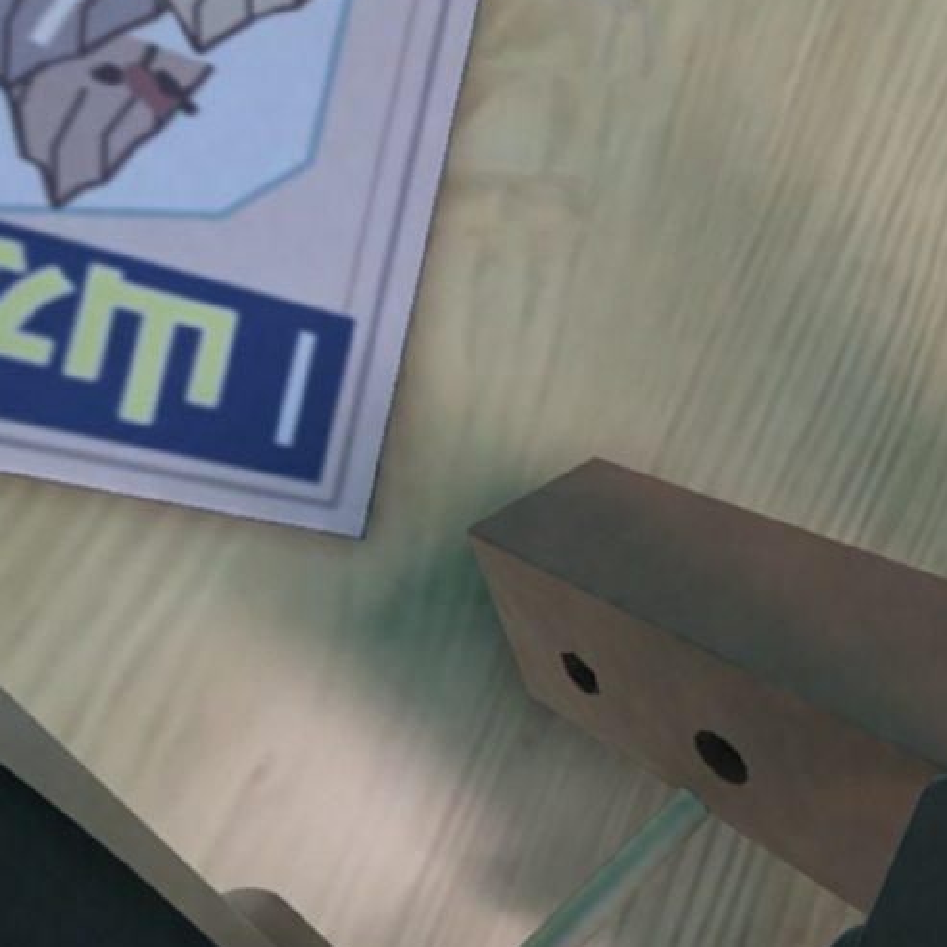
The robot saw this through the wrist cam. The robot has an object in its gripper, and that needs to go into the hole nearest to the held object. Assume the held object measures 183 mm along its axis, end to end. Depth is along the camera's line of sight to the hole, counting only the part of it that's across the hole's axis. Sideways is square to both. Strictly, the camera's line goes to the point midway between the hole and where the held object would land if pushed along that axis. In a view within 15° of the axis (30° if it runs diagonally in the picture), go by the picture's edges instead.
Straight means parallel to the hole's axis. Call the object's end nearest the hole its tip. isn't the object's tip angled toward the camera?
yes

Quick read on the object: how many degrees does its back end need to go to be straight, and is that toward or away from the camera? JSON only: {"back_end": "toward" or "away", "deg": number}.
{"back_end": "toward", "deg": 13}

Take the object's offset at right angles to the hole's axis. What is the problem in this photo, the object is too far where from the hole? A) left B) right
B

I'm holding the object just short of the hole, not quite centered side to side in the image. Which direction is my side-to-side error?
Rightward.
